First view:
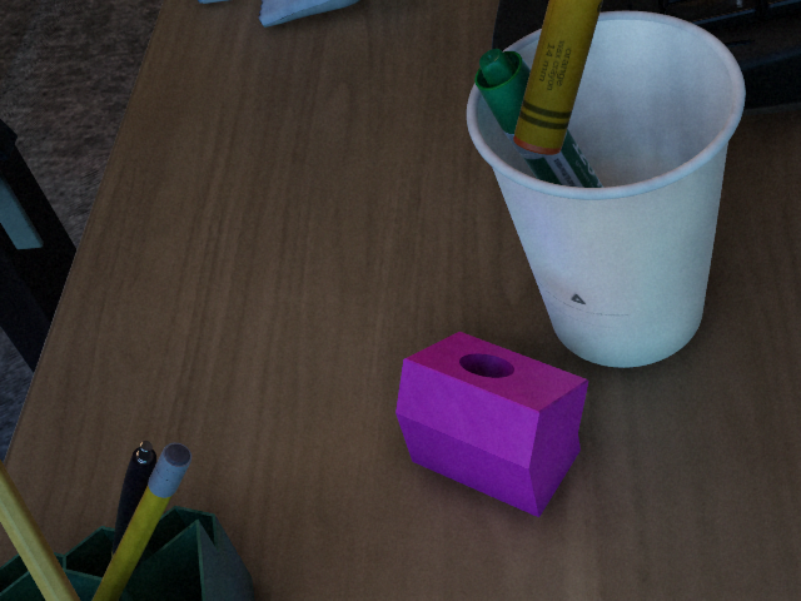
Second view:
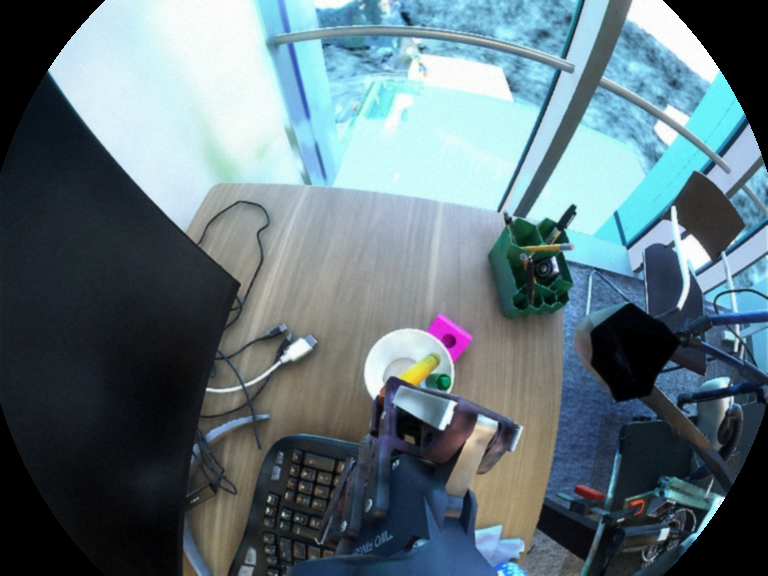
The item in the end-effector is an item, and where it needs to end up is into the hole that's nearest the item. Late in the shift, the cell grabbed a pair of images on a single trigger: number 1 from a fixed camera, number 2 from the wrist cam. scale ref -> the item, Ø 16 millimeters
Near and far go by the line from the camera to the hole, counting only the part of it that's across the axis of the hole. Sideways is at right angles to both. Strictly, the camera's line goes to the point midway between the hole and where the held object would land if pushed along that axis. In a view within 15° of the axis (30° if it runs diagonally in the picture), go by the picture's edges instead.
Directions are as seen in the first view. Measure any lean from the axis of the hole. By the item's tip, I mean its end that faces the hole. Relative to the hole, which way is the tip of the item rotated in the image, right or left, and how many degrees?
Left, 4.9 degrees
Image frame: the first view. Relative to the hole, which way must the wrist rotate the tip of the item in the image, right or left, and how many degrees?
Right, 4.9 degrees
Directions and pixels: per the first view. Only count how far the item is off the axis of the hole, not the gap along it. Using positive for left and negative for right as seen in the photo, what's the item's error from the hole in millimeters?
-4 mm
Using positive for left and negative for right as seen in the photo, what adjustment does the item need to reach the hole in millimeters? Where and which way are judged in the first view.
+4 mm
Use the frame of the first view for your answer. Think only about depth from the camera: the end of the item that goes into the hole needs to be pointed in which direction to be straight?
Toward the camera
